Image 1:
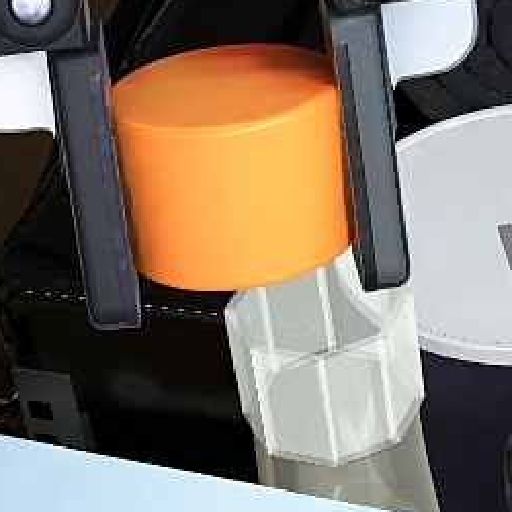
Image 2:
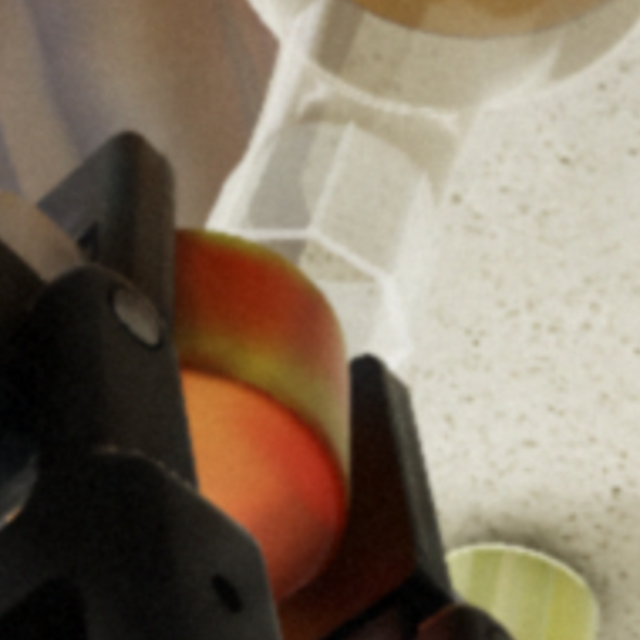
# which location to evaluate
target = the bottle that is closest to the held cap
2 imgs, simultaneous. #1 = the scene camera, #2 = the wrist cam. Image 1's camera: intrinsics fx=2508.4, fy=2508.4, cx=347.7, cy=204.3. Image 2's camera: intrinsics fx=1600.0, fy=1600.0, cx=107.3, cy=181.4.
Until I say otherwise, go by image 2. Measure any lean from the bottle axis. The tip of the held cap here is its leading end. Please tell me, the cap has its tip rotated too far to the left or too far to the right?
Too far to the left.
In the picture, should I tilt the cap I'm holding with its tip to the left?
No
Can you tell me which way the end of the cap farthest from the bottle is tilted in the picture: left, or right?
Right
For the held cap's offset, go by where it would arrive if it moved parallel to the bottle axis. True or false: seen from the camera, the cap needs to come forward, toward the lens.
False
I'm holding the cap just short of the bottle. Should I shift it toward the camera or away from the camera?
I should shift it away from the camera.
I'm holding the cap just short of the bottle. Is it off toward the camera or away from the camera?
It's off toward the camera.
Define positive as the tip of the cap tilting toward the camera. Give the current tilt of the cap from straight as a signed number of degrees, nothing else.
-11
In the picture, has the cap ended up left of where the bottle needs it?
Yes
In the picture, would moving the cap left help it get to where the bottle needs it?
No
